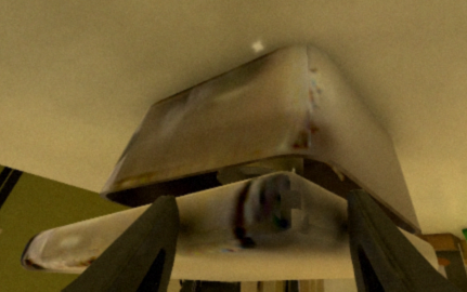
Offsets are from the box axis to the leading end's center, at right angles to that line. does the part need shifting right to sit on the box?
yes
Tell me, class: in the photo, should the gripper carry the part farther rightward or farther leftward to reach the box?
It should carry it farther rightward.
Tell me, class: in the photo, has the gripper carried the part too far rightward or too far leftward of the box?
It has carried it too far leftward.
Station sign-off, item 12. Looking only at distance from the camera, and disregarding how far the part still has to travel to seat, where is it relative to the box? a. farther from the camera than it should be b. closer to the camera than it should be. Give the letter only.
b
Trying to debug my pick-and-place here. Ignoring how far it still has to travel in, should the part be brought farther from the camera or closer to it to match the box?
Farther
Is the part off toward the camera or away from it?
toward
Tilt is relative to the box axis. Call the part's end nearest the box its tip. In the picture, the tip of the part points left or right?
left
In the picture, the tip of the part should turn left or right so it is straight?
right
